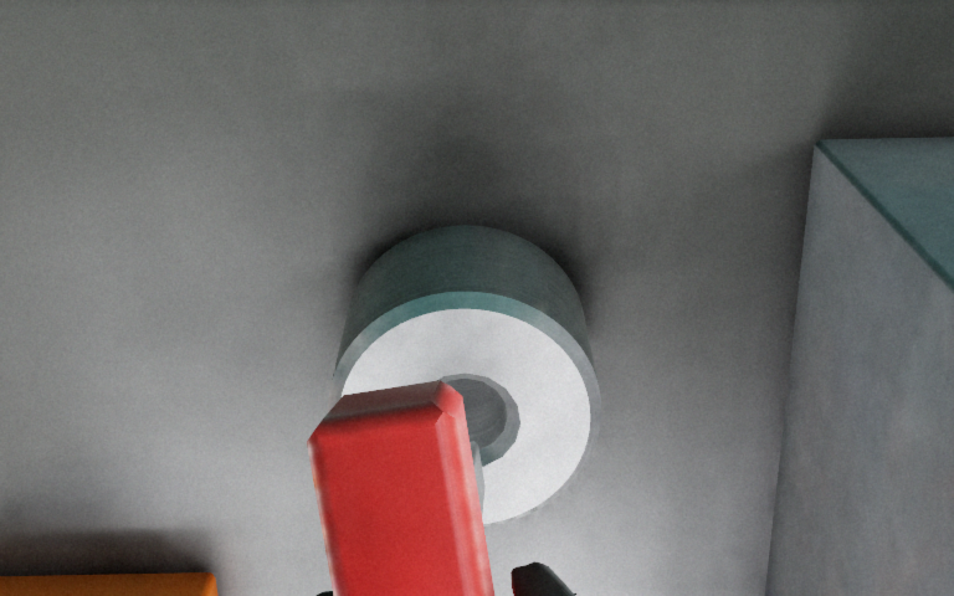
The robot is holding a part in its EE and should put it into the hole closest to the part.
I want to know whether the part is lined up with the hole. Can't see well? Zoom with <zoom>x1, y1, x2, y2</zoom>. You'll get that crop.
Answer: <zoom>300, 256, 640, 596</zoom>
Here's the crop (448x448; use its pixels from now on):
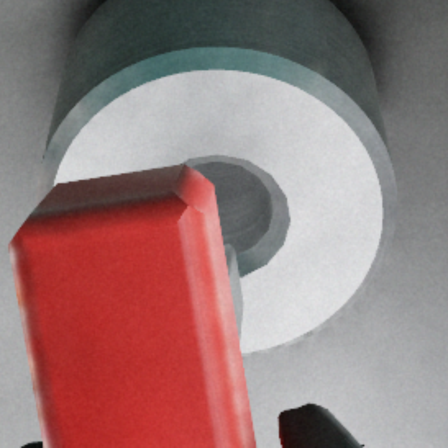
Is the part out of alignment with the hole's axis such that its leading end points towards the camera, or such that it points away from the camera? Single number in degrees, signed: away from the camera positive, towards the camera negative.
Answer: 20
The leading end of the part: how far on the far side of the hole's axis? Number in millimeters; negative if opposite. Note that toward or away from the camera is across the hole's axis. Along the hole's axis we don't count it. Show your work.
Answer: Leading end at (206, 280), hole at (216, 219)
Gap along the axis ≈ 5.4 mm
Pushed straight in, it lands at (206, 255)
Its miss has a component of 36.8 px away from the camera
Scale that way ≈ 7.03 px/mm
Offset = 36.8 / 7.03 = 5.2 mm
So: 5.2
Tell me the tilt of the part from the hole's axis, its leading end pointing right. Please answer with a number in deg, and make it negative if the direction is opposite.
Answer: 2
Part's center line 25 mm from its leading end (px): (194, 337)
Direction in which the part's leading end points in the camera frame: [0.03, -0.08, 1.00]
